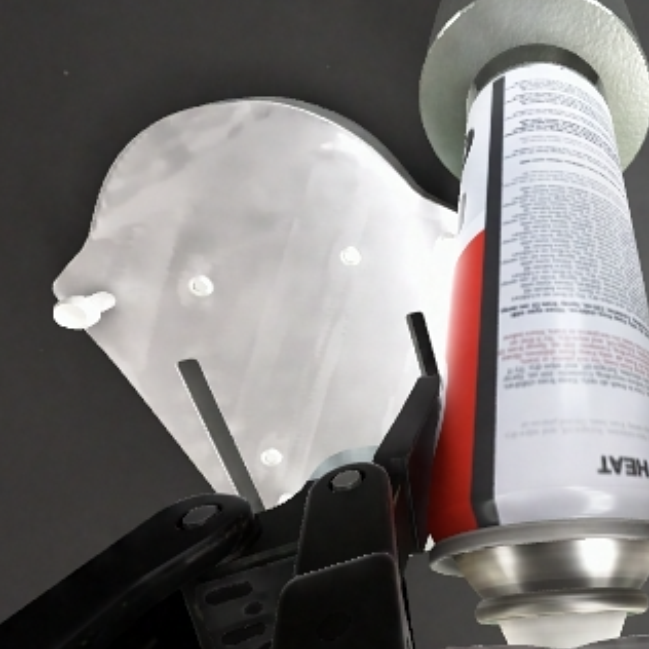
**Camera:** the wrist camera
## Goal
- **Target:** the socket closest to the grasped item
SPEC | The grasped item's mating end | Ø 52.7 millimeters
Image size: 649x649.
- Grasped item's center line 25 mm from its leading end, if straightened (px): x=542, y=171
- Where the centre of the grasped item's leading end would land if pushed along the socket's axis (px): x=539, y=119
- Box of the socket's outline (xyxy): [466, 43, 609, 178]
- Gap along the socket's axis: 8.0 mm

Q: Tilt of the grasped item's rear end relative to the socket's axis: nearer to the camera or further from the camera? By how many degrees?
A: 3° further

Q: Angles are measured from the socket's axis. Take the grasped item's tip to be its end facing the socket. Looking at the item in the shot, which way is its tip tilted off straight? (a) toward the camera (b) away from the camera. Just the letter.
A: a
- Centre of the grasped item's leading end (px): x=540, y=130
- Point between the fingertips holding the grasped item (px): x=553, y=400
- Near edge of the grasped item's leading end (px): x=536, y=60

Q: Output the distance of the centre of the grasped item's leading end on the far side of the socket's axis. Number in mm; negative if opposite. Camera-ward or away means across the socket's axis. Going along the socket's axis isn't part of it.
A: 0.2
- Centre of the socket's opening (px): x=538, y=118
